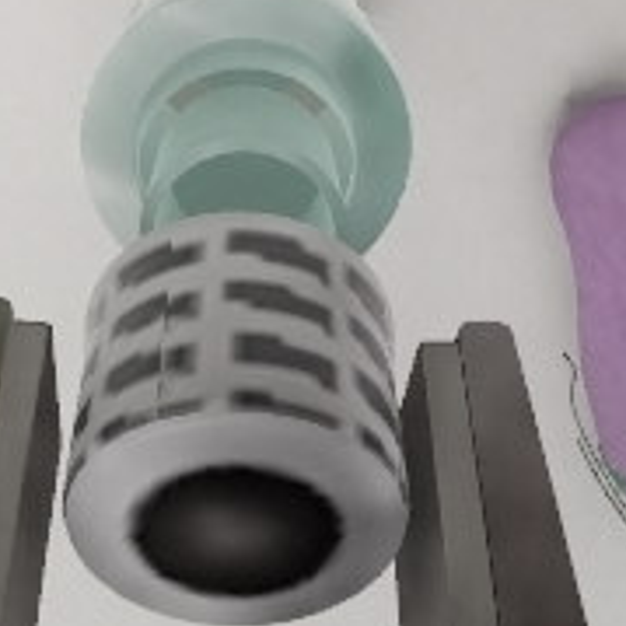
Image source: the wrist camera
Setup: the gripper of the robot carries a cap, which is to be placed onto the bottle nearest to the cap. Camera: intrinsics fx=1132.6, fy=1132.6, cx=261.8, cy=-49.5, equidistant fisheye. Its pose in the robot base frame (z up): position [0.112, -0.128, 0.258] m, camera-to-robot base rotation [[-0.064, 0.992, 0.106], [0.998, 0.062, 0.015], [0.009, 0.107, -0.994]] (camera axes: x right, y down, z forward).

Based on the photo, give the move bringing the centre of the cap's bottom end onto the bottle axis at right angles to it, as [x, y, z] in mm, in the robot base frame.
[-6.2, 0.0, 0.0]

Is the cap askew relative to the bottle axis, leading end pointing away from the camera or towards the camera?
towards

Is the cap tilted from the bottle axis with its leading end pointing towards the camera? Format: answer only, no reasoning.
yes

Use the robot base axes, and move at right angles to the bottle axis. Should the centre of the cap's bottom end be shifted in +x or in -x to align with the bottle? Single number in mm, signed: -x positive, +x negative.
+6.2

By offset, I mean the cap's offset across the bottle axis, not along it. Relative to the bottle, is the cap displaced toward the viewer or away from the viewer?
Away from the viewer

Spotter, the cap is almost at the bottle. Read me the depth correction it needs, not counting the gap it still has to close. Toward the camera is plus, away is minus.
+6.2 mm

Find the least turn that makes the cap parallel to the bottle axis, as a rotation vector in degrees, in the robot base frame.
[1, -14, 0]

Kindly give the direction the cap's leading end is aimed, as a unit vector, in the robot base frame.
[-0.24, -0.01, -0.97]
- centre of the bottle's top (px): (243, 237)
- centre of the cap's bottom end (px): (239, 339)
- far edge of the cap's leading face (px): (236, 446)
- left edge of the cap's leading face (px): (85, 333)
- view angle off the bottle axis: 21°
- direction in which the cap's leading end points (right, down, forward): [0.00, -0.34, 0.94]
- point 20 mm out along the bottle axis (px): (242, 326)
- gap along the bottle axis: 9.5 mm
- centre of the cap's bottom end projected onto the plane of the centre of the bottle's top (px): (240, 296)
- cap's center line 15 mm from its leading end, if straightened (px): (237, 422)
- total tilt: 14°
